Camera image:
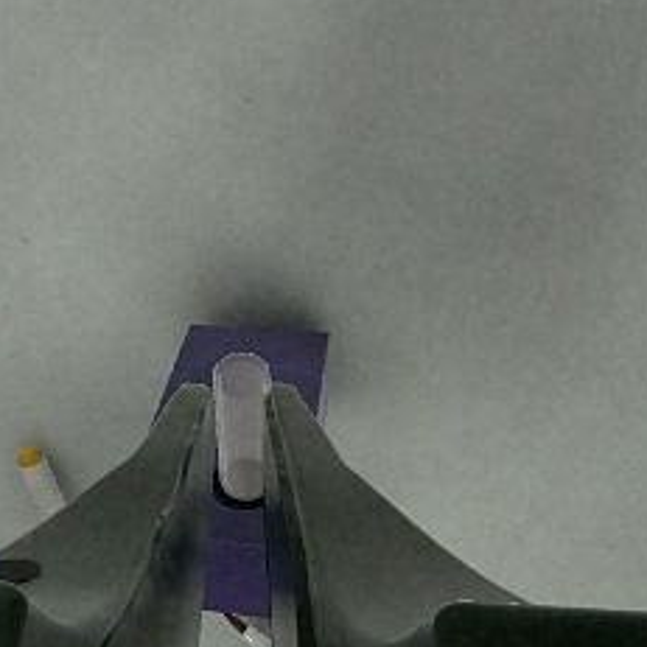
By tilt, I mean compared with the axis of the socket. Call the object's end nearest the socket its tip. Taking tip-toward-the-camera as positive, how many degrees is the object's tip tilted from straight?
-19.3 degrees

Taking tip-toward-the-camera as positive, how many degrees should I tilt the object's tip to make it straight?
19.3 degrees

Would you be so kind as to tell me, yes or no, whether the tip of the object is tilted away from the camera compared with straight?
Yes
